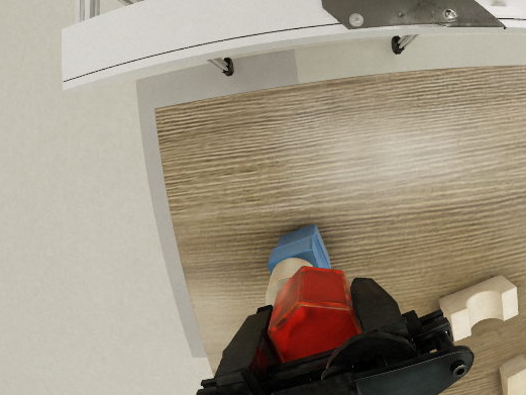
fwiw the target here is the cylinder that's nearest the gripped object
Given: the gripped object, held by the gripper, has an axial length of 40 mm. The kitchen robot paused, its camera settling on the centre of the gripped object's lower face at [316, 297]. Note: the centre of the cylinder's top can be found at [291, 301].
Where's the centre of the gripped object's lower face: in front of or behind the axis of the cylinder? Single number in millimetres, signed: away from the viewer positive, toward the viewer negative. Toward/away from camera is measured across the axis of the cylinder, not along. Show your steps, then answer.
Leading end at [316, 297], cylinder at [291, 301]
Gap along the axis ≈ 0.7 mm
Pushed straight on, it lands at [316, 297]
Its miss has a component of 5.7 px toward the viewer
Scale that way ≈ 1.66 px/mm
Offset = 5.7 / 1.66 = 3.4 mm
Answer: -3.4
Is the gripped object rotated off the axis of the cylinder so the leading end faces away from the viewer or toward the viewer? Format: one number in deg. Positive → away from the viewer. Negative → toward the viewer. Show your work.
If it were straight, the gripped object would be seen about 27° from end-on
It's seen about 27° from end-on
Its back end leans 27 - 27 = 0°
Answer: 0
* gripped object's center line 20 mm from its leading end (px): [316, 316]
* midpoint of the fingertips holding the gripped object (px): [318, 314]
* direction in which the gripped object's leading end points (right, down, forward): [0.01, -0.11, 0.99]
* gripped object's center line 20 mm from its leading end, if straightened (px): [316, 316]
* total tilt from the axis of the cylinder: 1°
